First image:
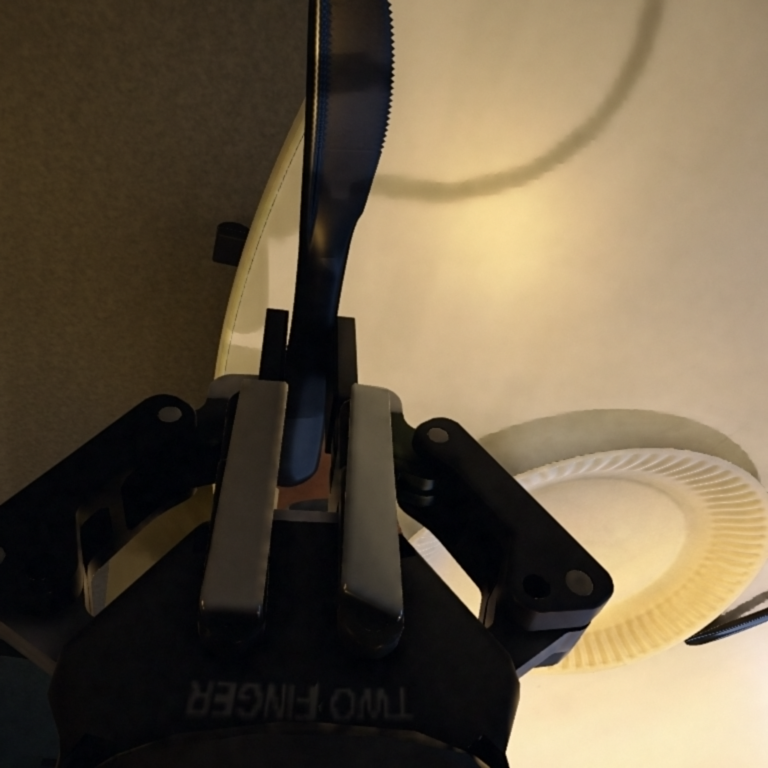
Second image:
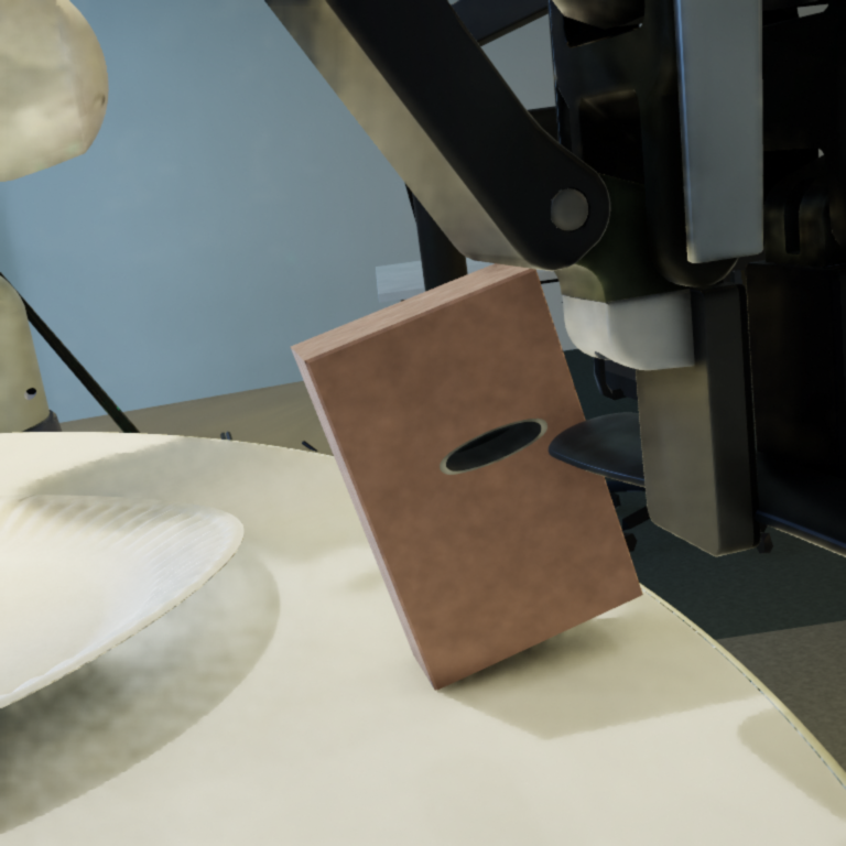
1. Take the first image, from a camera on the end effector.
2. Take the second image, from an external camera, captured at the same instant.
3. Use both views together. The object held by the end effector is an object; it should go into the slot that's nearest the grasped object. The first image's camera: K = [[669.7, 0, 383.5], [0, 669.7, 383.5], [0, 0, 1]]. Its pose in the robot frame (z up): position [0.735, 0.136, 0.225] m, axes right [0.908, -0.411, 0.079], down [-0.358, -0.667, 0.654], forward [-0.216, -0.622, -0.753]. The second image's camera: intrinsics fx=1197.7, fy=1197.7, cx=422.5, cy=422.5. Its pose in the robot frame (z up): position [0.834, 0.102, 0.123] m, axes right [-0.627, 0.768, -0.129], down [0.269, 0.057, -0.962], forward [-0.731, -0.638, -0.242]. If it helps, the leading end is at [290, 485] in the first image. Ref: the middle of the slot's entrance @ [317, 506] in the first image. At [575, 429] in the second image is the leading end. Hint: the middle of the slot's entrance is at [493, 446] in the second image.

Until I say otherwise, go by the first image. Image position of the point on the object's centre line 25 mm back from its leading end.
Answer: [295, 442]
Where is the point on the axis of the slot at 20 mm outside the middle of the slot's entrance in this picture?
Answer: [324, 472]
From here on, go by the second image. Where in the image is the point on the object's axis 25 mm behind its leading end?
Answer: [629, 445]
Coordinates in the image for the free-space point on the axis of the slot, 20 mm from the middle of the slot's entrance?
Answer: [524, 468]
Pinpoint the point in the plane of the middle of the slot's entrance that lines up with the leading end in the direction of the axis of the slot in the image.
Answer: [546, 412]
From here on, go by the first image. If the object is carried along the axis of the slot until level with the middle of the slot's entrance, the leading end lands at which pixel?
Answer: [284, 514]
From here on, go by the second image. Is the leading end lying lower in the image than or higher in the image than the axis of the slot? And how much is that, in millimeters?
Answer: 7 mm higher
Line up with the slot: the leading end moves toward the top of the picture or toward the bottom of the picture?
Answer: Down
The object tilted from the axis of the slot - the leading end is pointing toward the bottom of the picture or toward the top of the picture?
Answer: Down
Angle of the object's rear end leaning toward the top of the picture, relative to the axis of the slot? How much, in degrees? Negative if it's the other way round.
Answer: 5
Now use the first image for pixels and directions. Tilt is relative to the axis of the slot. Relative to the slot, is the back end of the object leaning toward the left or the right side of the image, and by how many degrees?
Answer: Toward the left side, 2 degrees
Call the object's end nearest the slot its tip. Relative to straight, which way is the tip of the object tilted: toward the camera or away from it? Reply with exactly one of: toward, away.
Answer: away
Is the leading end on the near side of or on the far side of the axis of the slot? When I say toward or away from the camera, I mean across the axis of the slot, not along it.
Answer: Near side
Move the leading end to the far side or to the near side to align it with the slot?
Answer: Far side
